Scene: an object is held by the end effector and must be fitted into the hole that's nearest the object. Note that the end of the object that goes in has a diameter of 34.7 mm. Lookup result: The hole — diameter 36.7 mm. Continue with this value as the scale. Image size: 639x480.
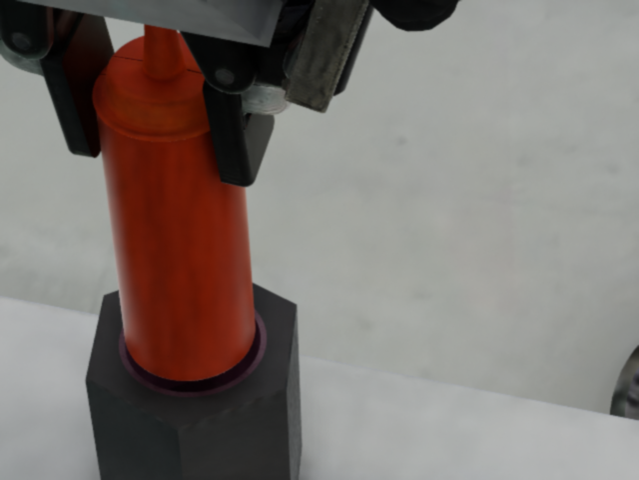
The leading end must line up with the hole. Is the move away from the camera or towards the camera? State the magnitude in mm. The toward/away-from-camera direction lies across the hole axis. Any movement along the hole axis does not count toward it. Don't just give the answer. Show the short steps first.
Leading end at (190, 333), hole at (192, 340)
Gap along the axis ≈ 7.3 mm
Pushed straight in, it lands at (192, 351)
Its miss has a component of 11.3 px towards the camera
Scale that way ≈ 2.77 px/mm
Offset = 11.3 / 2.77 = 4.1 mm
Answer: Away, 4.1 mm
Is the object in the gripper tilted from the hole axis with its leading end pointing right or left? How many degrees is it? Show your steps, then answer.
Leading end at (190, 333)
50 mm back along its center line: (176, 197)
If it were straight, that would be at (177, 197)
The difference has a component of 0.5 px left
At about 4.05 px/mm, that's 0.5 / 4.05 = 0.1 mm
Its top leans asin(0.1 / 50) = 0° that way
Answer: 0°
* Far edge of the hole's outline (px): (188, 291)
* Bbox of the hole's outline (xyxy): [125, 290, 260, 392]
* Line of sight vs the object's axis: 43°
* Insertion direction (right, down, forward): [0.02, 0.71, 0.71]
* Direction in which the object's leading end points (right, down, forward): [0.02, 0.71, 0.71]
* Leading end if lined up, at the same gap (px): (191, 321)
